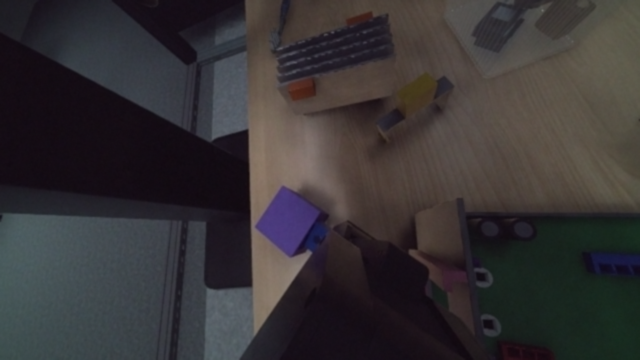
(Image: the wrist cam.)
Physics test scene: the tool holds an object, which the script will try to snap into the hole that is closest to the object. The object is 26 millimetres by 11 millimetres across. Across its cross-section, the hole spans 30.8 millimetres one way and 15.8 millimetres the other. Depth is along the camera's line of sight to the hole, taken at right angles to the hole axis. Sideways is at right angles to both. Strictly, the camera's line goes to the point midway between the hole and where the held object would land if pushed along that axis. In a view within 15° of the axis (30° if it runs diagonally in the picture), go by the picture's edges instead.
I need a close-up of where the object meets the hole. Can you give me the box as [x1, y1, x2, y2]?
[270, 200, 370, 300]
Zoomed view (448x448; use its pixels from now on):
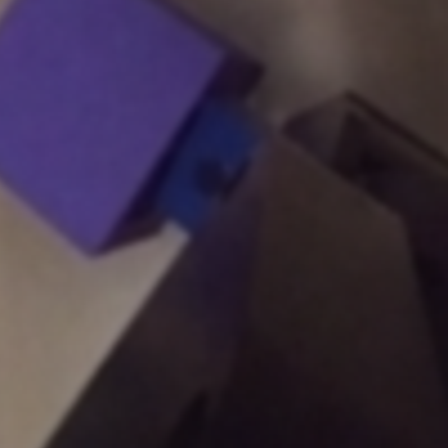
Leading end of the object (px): (196, 148)
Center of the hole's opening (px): (178, 157)
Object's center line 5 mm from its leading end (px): (212, 162)
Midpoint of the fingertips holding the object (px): (290, 242)
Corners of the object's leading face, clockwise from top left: (207, 96), (237, 94), (185, 197), (153, 203)
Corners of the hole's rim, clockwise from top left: (207, 93), (228, 96), (150, 216), (123, 223)
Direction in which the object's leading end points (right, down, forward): [-0.69, -0.44, 0.57]
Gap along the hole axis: 2 mm
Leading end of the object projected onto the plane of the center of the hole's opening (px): (188, 142)
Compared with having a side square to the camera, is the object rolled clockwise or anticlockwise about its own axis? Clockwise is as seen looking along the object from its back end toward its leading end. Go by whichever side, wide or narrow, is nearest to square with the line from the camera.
Anticlockwise
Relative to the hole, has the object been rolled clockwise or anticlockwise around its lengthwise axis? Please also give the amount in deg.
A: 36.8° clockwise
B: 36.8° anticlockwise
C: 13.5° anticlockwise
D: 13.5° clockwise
C
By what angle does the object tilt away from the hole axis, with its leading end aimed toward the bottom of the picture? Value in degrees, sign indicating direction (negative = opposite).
-3.6
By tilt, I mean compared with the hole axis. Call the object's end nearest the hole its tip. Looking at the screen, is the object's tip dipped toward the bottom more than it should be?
No
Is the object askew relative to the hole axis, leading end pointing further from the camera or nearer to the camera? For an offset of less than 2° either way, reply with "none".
Further
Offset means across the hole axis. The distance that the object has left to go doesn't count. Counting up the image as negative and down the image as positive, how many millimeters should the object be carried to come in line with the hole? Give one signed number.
+4 mm
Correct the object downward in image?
Yes
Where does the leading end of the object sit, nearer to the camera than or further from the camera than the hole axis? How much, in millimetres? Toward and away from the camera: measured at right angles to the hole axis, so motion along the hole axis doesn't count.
Unclear from this view: probably between 14 mm nearer and 2 mm further. A closer look or another angle would help.
